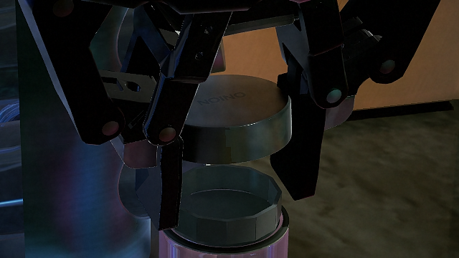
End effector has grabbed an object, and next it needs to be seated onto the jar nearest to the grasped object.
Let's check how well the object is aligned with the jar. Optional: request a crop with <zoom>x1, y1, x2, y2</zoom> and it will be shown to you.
<zoom>110, 48, 320, 258</zoom>
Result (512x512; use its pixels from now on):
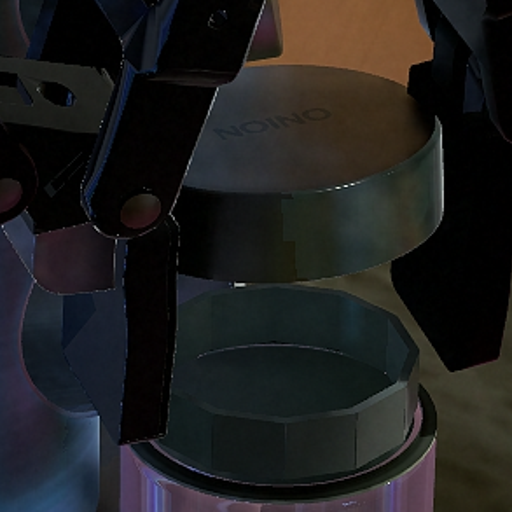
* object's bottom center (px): [278, 214]
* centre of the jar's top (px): [280, 350]
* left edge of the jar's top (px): [141, 347]
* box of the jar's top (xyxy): [142, 282, 417, 421]
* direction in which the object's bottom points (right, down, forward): [0.04, 0.91, 0.41]
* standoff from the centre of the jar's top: 23.1 mm
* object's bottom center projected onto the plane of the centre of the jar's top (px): [275, 366]
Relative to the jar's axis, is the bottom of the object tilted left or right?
right
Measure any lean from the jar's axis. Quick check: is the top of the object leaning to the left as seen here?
Yes.
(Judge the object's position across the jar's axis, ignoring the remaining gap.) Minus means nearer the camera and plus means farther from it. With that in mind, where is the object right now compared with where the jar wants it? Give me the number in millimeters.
-4.3 mm
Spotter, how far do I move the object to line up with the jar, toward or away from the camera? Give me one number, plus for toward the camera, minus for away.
-4.3 mm
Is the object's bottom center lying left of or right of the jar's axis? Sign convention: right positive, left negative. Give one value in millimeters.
-0.7
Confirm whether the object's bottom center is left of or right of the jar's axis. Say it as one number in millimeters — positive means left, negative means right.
0.7
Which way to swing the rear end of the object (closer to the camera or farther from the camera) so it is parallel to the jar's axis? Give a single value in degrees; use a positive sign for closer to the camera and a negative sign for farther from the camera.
4
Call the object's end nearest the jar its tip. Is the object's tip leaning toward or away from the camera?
It's leaning toward the camera.
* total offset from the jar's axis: 4.3 mm
